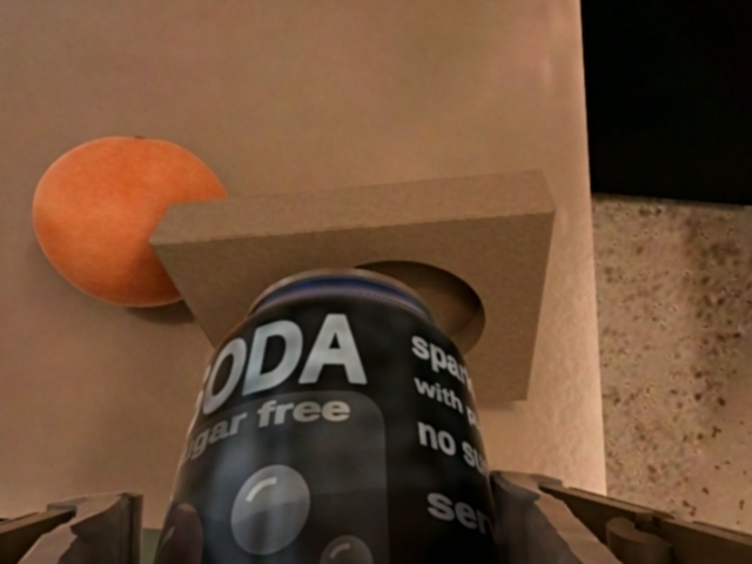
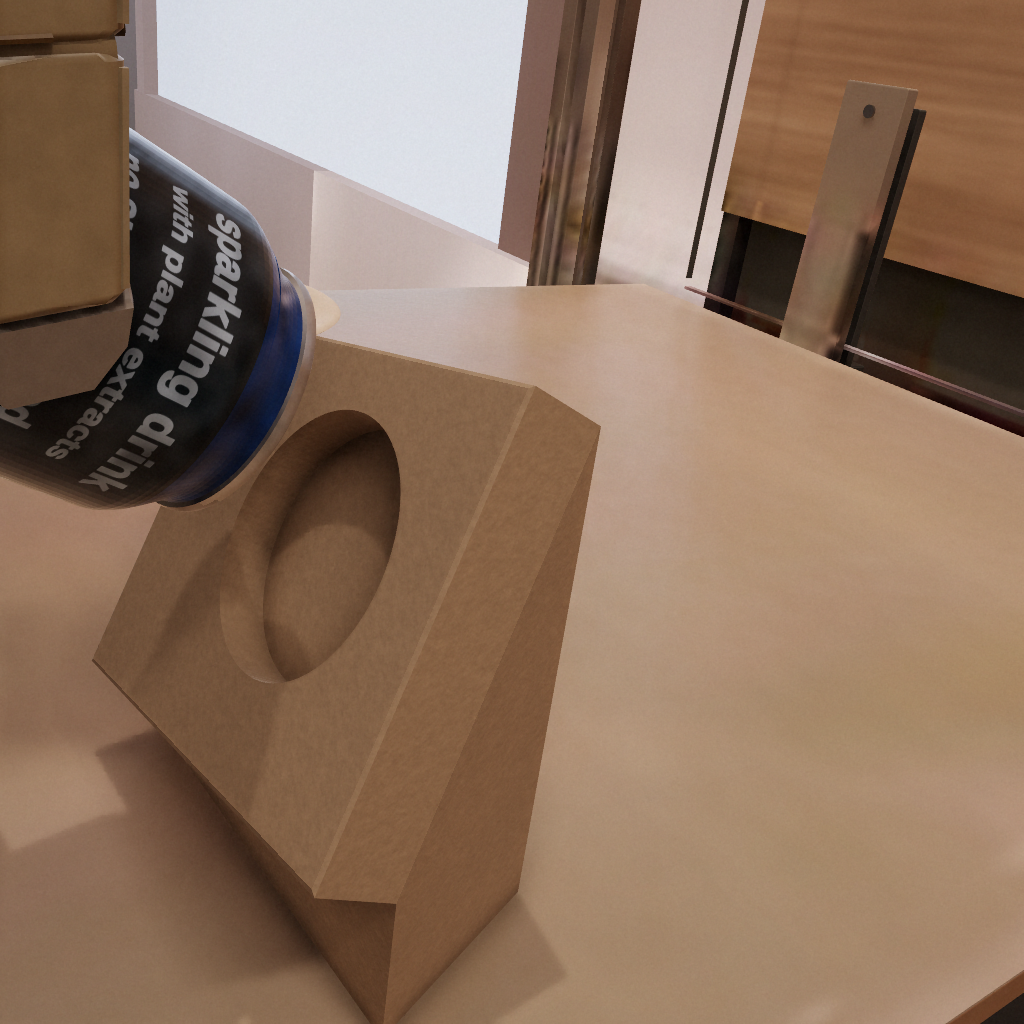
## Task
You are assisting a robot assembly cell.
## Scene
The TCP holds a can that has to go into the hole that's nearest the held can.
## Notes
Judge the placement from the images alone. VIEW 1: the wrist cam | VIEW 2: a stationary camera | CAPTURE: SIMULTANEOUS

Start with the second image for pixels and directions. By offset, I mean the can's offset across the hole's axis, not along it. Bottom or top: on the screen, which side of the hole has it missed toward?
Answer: top
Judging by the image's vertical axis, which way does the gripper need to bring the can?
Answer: Down
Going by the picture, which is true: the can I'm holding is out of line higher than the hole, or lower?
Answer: higher
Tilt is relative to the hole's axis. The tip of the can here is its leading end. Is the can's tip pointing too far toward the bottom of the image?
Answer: Yes
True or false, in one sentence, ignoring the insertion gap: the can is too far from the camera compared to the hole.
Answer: True, it is too far from the camera.
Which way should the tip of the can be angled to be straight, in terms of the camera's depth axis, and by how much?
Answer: Toward the camera, 4°
